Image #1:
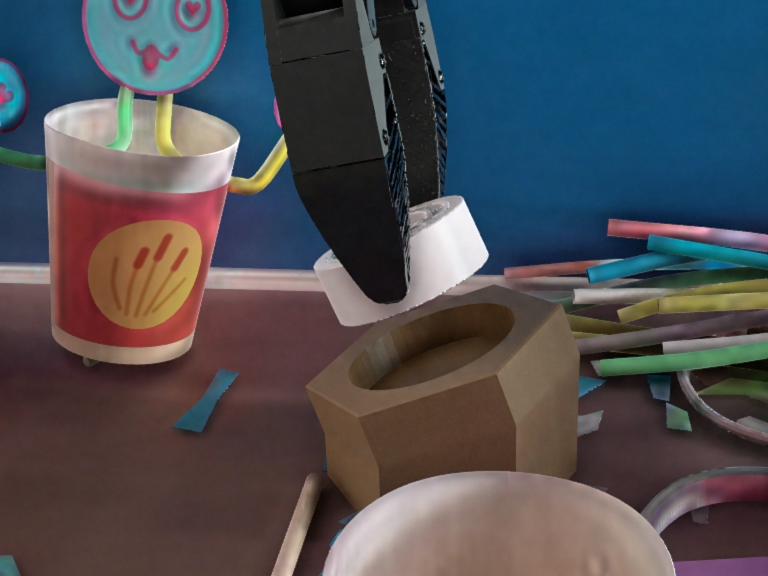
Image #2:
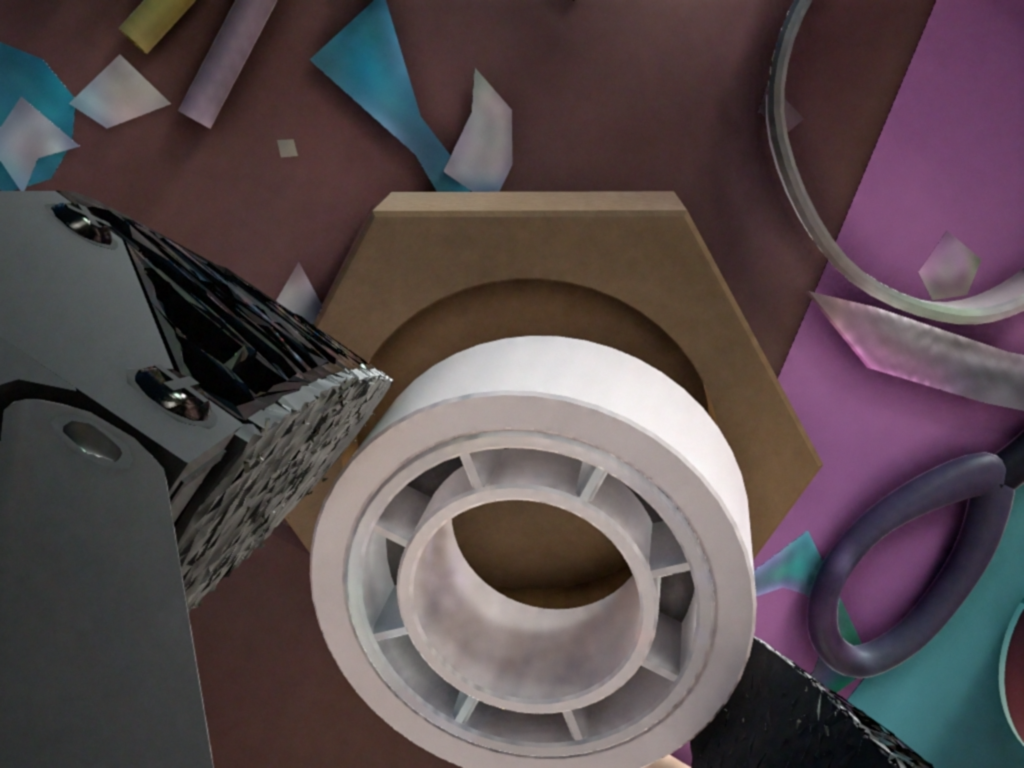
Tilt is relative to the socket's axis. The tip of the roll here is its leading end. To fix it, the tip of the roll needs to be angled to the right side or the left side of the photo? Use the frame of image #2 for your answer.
It needs to be angled to the left side.
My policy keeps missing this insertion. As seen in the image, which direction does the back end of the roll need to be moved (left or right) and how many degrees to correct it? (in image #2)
Right, 7.2 degrees
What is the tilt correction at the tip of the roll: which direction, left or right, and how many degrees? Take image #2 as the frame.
Left, 7.2°
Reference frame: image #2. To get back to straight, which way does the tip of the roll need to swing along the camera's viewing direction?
Away from the camera
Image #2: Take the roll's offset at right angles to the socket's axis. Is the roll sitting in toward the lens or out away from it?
in
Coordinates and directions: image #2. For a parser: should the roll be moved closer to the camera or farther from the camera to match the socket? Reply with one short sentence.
It should be moved farther from the camera.
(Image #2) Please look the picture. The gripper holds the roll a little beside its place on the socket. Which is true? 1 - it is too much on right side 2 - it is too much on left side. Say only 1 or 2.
1
